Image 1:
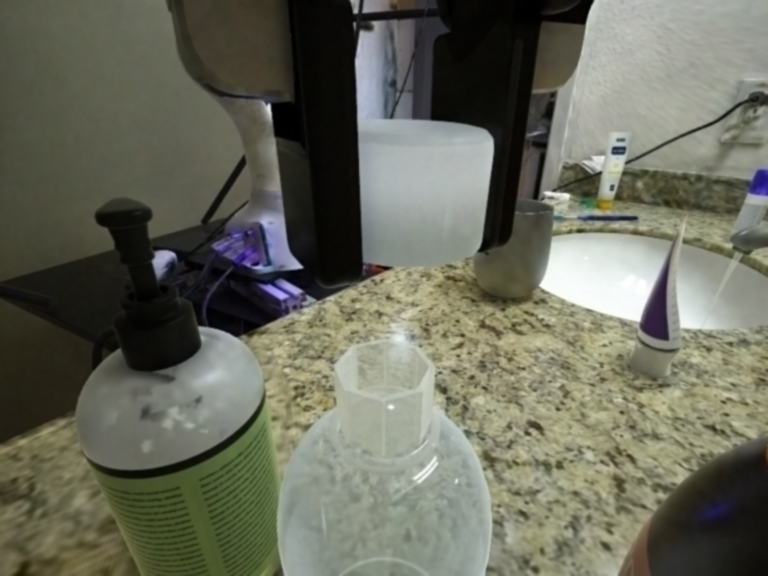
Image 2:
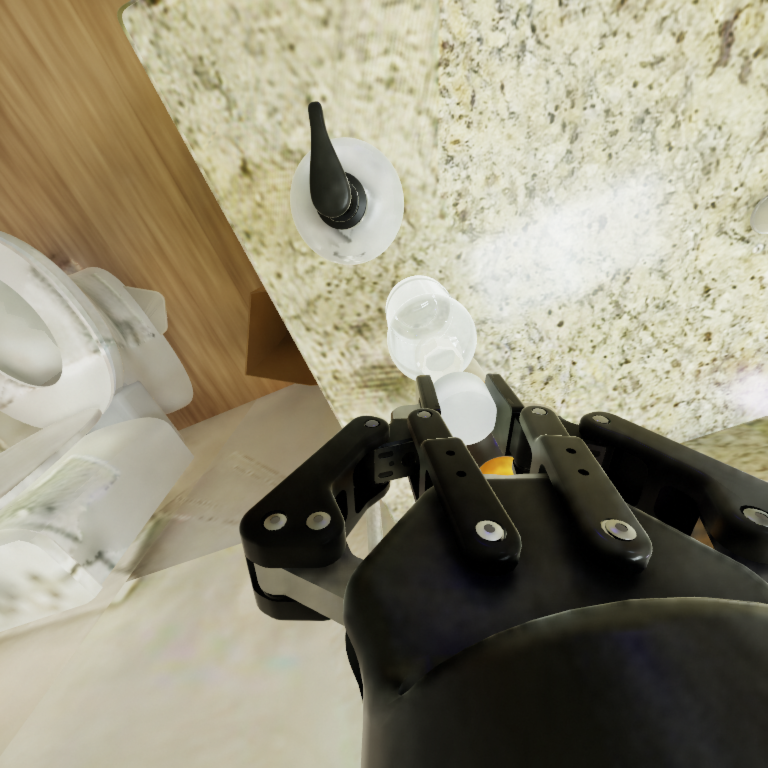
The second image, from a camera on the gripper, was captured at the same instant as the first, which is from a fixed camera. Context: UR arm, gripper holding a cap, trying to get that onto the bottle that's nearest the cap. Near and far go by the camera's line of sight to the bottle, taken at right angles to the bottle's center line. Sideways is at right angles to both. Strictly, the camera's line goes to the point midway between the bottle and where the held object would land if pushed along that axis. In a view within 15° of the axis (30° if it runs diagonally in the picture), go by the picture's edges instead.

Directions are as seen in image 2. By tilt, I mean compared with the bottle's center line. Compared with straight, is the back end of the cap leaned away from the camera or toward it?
Away from the camera

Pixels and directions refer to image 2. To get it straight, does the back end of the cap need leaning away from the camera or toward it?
Toward the camera

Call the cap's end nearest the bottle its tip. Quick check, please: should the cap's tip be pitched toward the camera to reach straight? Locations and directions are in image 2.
No

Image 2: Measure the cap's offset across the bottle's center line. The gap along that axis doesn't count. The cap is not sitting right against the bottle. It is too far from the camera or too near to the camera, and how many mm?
Too far from the camera, by 4.5 mm.

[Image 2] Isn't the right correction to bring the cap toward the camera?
Yes

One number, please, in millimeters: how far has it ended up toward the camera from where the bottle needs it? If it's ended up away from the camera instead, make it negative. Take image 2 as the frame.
-4.5 mm

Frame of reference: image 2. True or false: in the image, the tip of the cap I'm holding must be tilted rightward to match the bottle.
False

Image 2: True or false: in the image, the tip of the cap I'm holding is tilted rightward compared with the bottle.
True
